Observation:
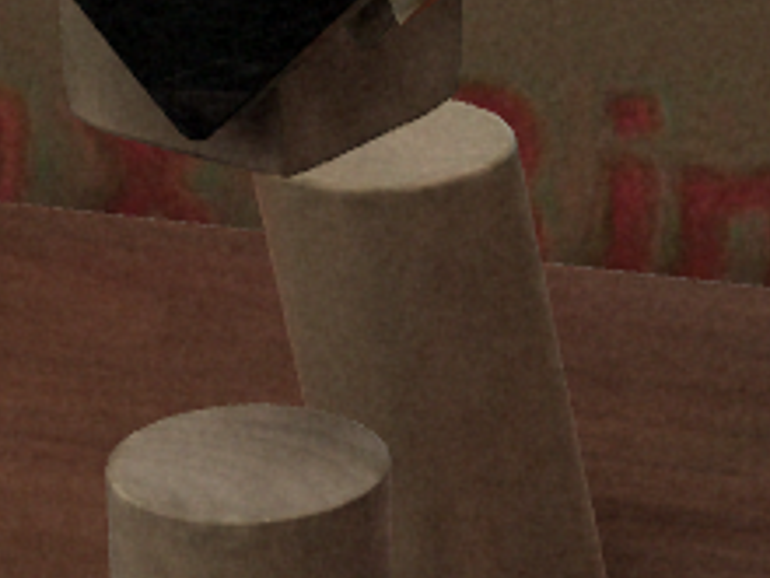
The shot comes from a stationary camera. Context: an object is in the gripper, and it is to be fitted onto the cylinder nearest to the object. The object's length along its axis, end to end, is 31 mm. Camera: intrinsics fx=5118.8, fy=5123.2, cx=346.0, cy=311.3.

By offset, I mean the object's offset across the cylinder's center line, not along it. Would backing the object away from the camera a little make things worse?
Yes
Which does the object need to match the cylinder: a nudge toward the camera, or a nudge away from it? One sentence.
It needs a nudge toward the camera.
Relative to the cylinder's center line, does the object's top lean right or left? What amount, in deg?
0 deg
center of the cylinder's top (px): (247, 460)
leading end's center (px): (262, 112)
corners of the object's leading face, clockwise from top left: (57, 126), (241, 44), (465, 98), (284, 185)
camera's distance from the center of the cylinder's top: 51.6 cm
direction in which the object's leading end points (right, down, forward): [0.03, 0.92, 0.38]
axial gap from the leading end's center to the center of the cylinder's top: 34.1 mm
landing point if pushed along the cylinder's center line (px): (273, 423)
